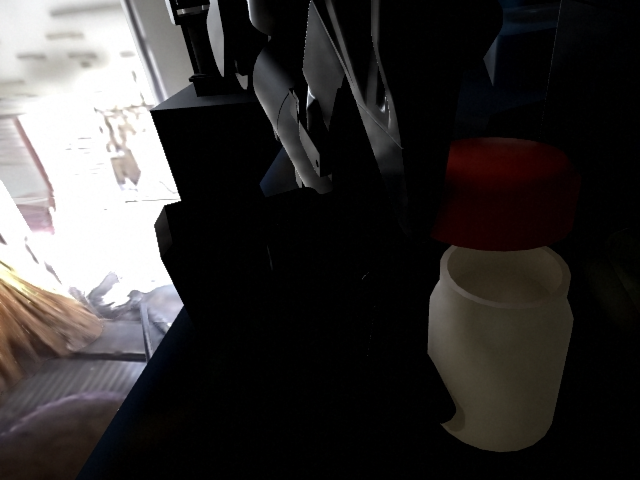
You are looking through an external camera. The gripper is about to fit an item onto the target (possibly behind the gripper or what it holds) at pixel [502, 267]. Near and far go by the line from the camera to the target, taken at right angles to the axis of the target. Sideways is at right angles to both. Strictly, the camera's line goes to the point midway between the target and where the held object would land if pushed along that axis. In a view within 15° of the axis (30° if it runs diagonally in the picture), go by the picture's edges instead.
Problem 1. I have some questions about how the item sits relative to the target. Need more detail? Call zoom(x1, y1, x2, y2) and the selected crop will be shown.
zoom(320, 60, 620, 360)
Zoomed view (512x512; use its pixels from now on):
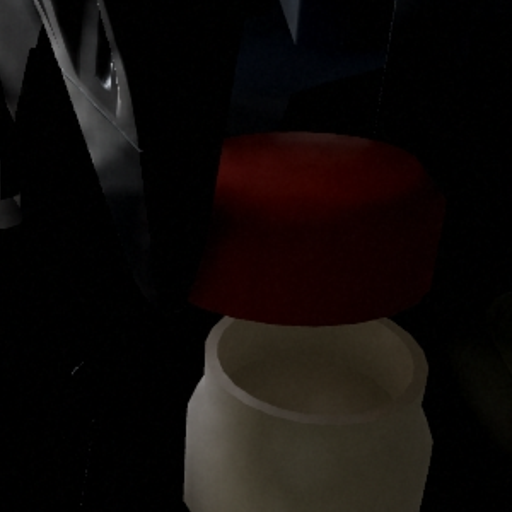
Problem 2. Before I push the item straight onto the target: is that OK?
No. Swing the item's top 7° towards the camera, pivoting on its leading end. Move the item 5.4 mm right and 5.1 mm towards the camera. Then push it straight on.
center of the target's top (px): (311, 353)
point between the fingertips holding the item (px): (287, 267)
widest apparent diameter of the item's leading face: 279 px
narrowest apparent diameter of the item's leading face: 109 px
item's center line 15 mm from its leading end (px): (293, 174)
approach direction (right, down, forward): [0.13, 0.83, 0.55]
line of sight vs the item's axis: 66°
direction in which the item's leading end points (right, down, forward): [0.09, 0.88, 0.46]
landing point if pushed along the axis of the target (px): (279, 332)
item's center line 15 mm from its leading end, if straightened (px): (292, 178)
